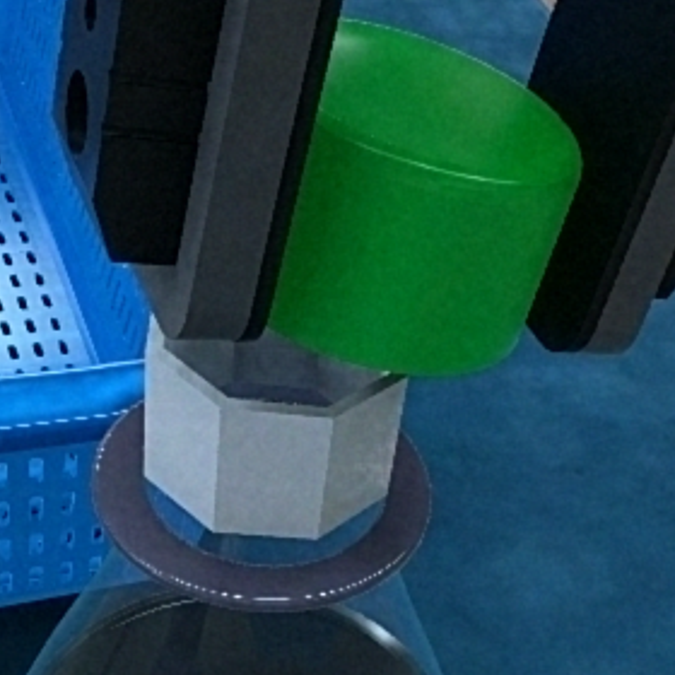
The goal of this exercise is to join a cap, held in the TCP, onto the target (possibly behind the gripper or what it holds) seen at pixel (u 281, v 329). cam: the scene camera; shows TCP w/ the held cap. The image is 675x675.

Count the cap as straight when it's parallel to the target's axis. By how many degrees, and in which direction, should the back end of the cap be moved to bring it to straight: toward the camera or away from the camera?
8°, toward the camera
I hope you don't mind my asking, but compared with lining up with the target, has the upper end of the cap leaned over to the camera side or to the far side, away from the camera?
Far side
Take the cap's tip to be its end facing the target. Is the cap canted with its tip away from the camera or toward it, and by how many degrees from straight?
Tip toward the camera, 8°
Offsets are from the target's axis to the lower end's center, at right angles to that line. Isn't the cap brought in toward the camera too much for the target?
No
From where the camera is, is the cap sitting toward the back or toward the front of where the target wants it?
back
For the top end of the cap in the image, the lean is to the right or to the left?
right
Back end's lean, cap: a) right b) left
a
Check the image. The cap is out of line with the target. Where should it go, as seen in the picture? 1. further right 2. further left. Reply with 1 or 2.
2
